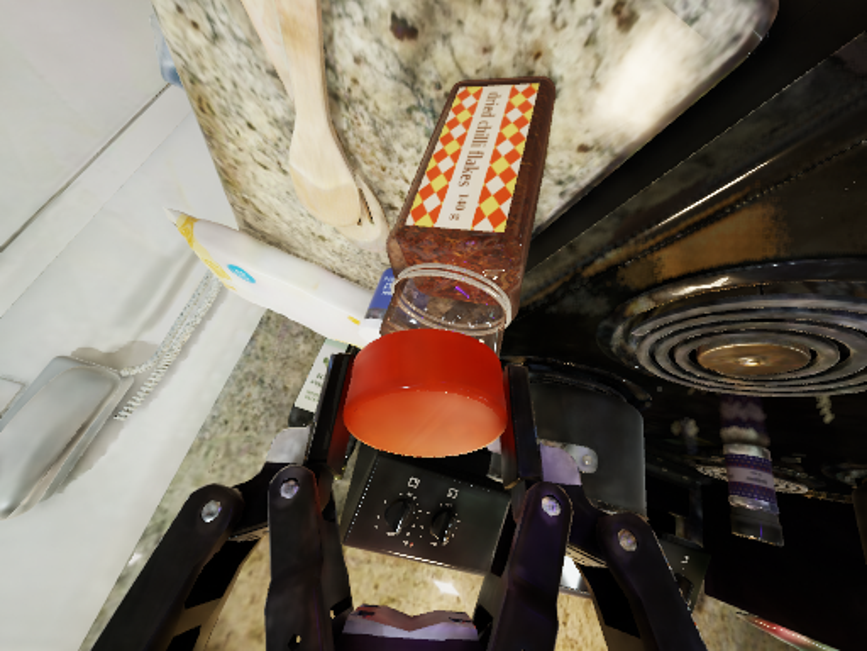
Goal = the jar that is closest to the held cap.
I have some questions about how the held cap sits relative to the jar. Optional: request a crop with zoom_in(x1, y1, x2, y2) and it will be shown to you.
zoom_in(290, 260, 550, 520)
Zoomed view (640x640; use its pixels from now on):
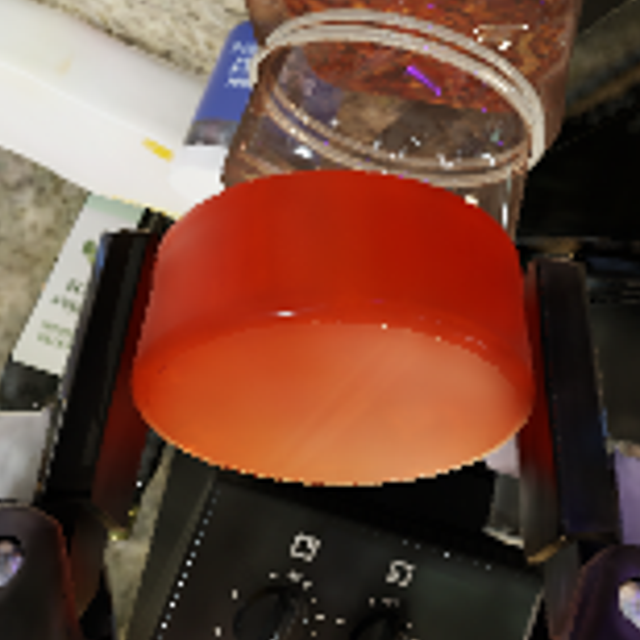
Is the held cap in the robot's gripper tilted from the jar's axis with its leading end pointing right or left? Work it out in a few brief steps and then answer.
Leading end at x=338, y=283
20 mm back along its center line: x=332, y=403
If it were straight, that would be at x=300, y=410
The difference has a component of 28.0 px right
At about 6.95 px/mm, that's 28.0 / 6.95 = 4.0 mm
Its tail end leans asin(4.0 / 20) = 12° that way, so its leading end points left
=> Left
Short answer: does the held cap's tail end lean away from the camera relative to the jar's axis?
No
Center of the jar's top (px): x=361, y=224
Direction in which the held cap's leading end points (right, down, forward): [0.03, -0.74, 0.68]
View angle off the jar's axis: 72 degrees
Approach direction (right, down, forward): [0.27, -0.88, 0.38]
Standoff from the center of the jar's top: 11.9 mm
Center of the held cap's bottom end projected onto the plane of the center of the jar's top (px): x=358, y=214
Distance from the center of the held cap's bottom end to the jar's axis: 4.7 mm
